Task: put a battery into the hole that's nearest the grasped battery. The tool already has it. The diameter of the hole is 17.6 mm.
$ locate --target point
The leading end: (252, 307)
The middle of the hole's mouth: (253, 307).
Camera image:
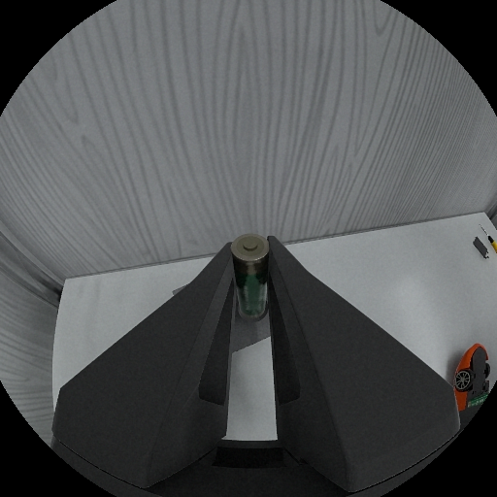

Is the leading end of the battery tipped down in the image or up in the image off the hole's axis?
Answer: down
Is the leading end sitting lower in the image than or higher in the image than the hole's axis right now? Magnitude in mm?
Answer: 0.1 mm higher
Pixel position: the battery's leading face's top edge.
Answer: (252, 296)
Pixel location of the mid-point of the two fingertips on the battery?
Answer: (251, 249)
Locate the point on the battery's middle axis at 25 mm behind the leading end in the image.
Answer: (251, 283)
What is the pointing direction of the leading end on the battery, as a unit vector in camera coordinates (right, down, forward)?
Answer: [0.03, 0.69, 0.72]
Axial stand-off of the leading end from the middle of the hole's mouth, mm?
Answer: Unclear when looking along the axis: about 2 to 15 mm. A look from the side would help.
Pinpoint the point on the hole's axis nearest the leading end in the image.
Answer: (253, 307)
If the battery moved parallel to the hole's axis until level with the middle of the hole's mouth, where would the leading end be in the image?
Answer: (252, 307)
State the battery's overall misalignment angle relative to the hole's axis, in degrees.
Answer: 28
